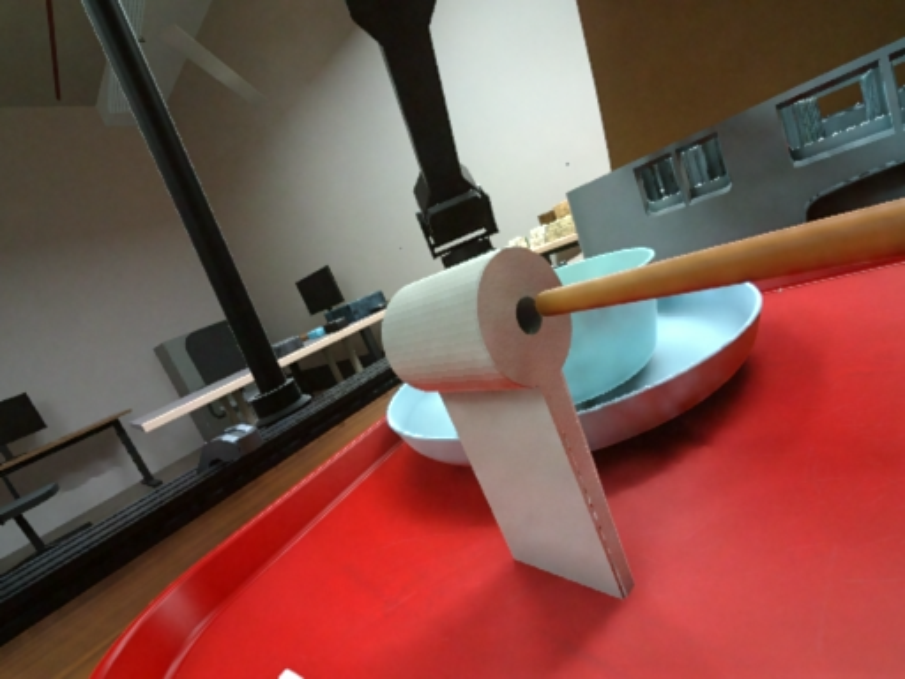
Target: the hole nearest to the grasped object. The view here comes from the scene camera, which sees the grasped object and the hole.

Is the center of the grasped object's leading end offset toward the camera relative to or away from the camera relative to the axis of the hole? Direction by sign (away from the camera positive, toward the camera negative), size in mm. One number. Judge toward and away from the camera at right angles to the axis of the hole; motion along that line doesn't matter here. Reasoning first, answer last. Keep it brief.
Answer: Leading end at x=541, y=305, hole at x=529, y=315
Gap along the axis ≈ 2.4 mm
Pushed straight in, it lands at x=531, y=307
Its miss has a component of 4.1 px away from the camera
Scale that way ≈ 3.18 px/mm
Offset = 4.1 / 3.18 = 1.3 mm
So: +1.3
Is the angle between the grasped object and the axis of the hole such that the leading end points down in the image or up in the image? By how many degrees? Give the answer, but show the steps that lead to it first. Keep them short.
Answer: Leading end at x=541, y=305
30 mm back along its center line: x=703, y=270
If it were straight, that would be at x=702, y=268
The difference has a component of 2.4 px down in the image
At about 6.85 px/mm, that's 2.4 / 6.85 = 0.4 mm
Its back end leans asin(0.4 / 30) = 1° that way, so its leading end points up in the image
So: 1° up
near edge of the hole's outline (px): x=516, y=318
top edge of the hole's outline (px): x=525, y=296
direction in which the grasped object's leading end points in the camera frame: [-0.63, 0.11, 0.77]
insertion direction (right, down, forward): [-0.63, 0.12, 0.77]
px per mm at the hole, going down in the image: 4.9
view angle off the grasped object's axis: 52°
